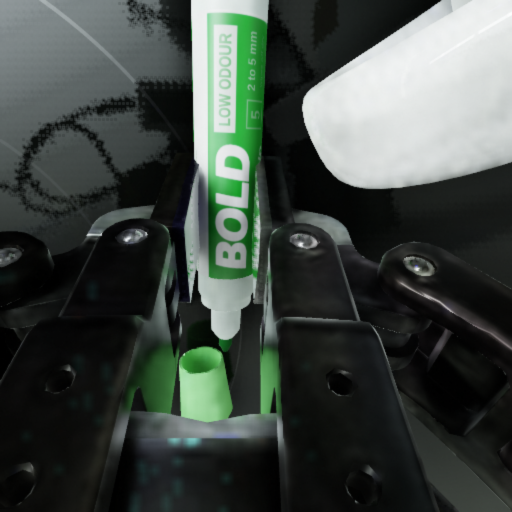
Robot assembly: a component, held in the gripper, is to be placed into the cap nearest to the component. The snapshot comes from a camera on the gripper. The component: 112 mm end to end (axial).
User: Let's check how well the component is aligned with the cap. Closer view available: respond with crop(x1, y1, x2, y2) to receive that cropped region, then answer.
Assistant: crop(140, 260, 290, 410)
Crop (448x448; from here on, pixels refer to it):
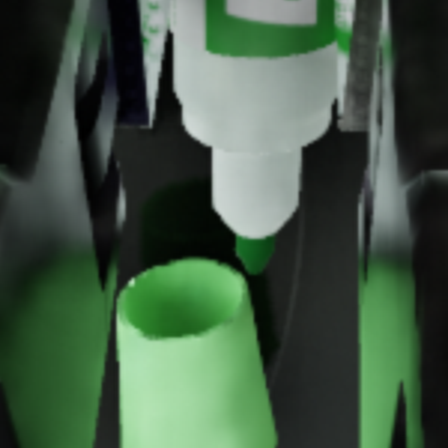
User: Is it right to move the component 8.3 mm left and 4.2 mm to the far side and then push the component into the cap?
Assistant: No. Tilt the component's rear end 5° left, pivoting on its leading end. Then make that move, and guide it straight in.
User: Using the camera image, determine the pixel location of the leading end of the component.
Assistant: (254, 270)
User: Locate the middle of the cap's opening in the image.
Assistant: (182, 297)
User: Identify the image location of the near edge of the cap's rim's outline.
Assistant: (184, 337)
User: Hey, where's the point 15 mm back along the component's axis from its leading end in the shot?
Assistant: (256, 152)
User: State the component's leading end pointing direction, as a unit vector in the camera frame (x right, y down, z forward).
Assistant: [-0.04, 0.93, 0.35]
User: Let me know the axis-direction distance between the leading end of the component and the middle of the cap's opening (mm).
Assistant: 5.4
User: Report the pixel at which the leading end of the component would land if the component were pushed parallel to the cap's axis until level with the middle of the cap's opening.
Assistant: (258, 310)
